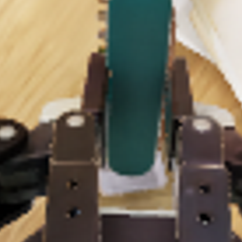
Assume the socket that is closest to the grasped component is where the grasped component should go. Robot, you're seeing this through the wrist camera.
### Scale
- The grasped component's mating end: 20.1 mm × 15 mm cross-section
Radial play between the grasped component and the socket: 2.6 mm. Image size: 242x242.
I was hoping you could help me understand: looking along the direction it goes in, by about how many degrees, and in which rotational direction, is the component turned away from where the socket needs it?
12° clockwise

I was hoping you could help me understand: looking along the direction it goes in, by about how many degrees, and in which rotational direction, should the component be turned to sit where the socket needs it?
12° counterclockwise

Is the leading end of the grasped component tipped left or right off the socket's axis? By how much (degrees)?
1° left

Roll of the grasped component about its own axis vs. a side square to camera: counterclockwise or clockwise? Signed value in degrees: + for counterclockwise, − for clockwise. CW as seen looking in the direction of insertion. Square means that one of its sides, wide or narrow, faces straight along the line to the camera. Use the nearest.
0

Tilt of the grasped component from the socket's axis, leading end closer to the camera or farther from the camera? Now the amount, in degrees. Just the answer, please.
0°
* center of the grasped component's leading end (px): (130, 165)
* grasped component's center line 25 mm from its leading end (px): (132, 123)
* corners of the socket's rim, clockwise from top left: (95, 155), (154, 147), (165, 185), (102, 194)
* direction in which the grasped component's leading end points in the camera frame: [-0.05, 0.72, 0.70]
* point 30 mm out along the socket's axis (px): (129, 119)
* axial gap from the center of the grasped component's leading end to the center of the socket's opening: 0.7 mm
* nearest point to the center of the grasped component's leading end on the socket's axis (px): (129, 169)
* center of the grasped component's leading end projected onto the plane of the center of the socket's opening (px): (130, 166)
